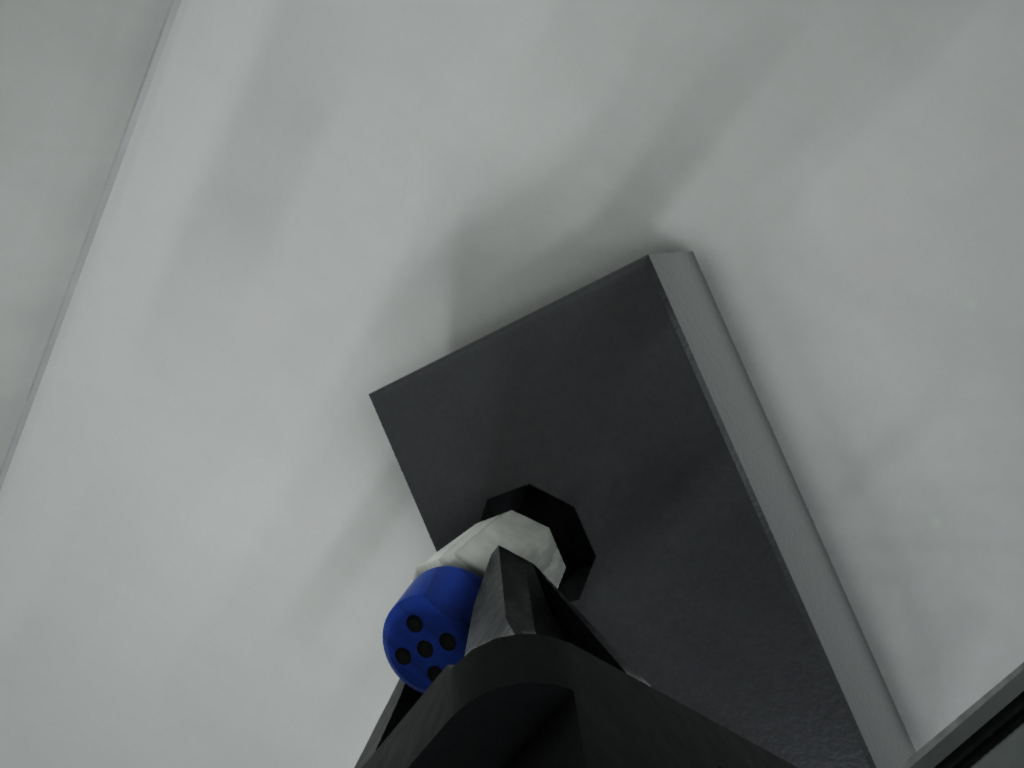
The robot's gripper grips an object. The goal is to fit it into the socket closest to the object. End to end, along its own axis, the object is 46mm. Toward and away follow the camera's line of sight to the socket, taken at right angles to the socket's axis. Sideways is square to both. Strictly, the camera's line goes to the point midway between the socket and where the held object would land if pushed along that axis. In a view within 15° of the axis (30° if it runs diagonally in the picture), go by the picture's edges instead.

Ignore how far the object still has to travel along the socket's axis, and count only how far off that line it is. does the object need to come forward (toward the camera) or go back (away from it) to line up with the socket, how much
forward, 3 mm
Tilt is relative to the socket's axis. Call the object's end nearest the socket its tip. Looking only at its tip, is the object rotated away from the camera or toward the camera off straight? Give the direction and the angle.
Away from the camera, 7.8°
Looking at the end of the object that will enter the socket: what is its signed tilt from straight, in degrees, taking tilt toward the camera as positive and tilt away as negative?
-7.8°
